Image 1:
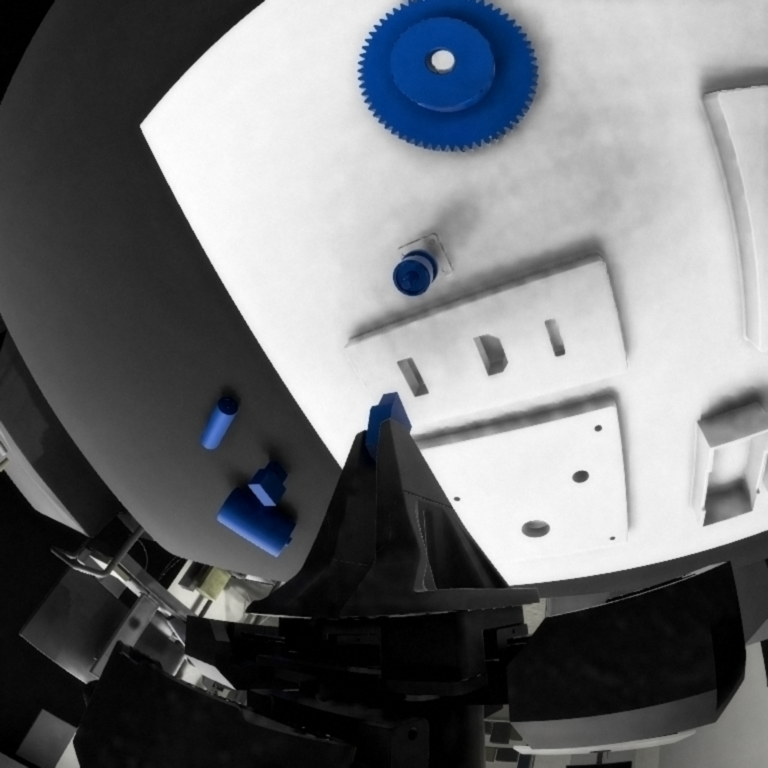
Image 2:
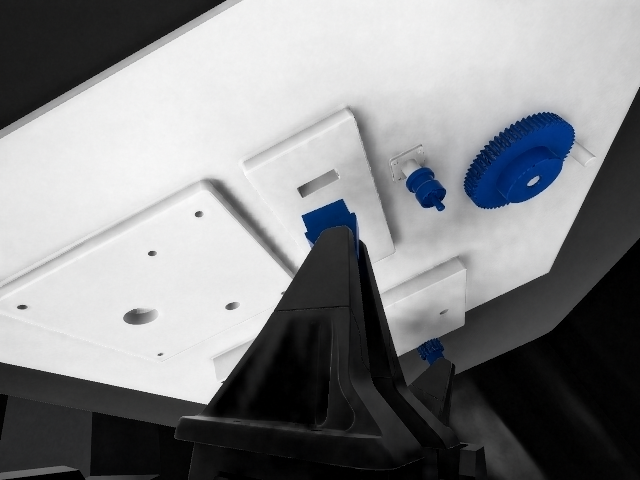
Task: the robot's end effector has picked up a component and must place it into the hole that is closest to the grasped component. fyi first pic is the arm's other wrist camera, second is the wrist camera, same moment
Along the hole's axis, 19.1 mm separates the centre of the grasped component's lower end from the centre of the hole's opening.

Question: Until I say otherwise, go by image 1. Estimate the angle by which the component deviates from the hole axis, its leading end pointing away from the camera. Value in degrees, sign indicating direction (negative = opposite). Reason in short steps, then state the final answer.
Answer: Leading end at (397, 410)
10 mm back along its center line: (391, 426)
If it were straight, that would be at (391, 425)
The difference has a component of 0.0 px away from the camera
At about 1.87 px/mm, that's 0.0 / 1.87 = 0.0 mm
Its rear end leans asin(0.0 / 10) = 0° that way
Final answer: 0
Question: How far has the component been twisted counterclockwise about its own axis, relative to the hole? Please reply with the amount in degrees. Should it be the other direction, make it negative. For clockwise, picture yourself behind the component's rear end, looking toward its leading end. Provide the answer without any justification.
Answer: -6
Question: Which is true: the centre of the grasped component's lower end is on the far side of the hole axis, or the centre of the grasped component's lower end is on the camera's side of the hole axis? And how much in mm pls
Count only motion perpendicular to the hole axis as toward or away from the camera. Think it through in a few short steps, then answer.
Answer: Image 1: leading end at (397, 410), hole at (413, 377)
Image 2: leading end at (323, 211), hole at (318, 183)
Let g be the gap along the axis, d the offset away from image 1's camera, and s the offset to the right in image 1
s ≈ -0.4 mm
In image 1 it looks 15.1 mm out along the axis: 0.56 g + 0.83 d = 15.1
In image 2 it looks 11.1 mm out along the axis: 0.73 g - 0.48 d + 0.49 s = 11.1
Solving: g = 19.0 mm, d = 5.4 mm
Final answer: far side, 5.4 mm
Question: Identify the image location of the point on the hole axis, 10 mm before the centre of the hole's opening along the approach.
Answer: (407, 389)
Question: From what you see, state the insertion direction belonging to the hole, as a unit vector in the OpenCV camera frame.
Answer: [0.29, -0.53, 0.80]
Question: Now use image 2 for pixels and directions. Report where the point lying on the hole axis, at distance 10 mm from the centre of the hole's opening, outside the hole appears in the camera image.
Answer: (326, 198)
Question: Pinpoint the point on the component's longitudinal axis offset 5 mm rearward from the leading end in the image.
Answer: (327, 220)
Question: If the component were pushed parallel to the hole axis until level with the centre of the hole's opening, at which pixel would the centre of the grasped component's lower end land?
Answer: (309, 181)
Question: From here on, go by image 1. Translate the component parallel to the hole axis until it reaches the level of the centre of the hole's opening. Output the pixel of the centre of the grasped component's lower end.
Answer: (408, 386)
